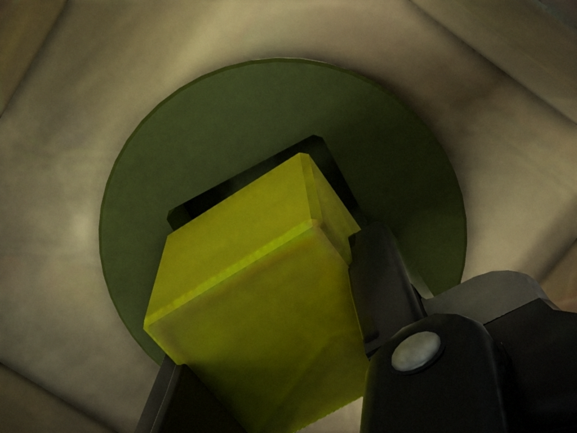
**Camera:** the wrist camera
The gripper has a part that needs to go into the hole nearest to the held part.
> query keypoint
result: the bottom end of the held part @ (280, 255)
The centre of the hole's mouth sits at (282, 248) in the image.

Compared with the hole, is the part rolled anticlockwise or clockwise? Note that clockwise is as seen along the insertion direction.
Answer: anticlockwise
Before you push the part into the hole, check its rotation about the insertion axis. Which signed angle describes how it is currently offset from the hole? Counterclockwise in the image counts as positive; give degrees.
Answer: +5.4°
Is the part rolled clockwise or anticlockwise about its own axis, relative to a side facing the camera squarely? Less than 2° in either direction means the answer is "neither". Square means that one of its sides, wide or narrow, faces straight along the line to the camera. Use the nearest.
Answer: anticlockwise
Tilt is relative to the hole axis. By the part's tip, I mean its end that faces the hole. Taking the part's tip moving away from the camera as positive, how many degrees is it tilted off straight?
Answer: -10.9°
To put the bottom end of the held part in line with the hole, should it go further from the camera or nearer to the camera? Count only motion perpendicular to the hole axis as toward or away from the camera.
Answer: further
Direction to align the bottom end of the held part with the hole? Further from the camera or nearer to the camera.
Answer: further
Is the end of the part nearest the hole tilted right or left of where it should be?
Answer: left
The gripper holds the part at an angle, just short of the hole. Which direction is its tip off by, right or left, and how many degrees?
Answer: Left, 3.7 degrees
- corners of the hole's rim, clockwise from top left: (163, 213), (320, 130), (398, 281), (247, 355)
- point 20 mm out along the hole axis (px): (280, 282)
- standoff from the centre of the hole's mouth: 0.0096 m
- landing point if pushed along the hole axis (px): (281, 240)
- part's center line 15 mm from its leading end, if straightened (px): (278, 283)
